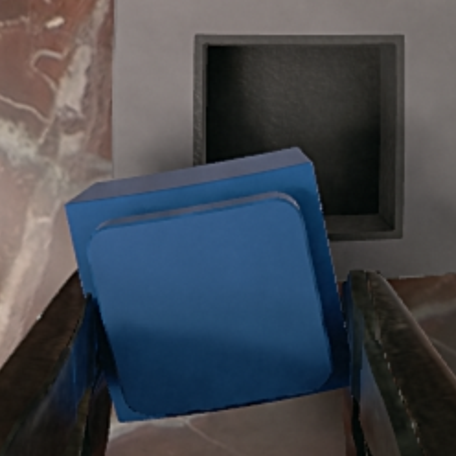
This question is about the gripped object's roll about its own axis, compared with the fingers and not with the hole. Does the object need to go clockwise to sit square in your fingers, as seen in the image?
Yes
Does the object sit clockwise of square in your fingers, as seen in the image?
No
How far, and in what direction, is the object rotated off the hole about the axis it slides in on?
12 degrees counterclockwise
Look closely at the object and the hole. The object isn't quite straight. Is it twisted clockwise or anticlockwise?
anticlockwise
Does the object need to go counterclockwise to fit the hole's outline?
No
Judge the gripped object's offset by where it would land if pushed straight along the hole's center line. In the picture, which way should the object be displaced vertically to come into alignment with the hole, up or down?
Up
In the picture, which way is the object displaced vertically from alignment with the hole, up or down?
Down
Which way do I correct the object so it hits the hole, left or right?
right
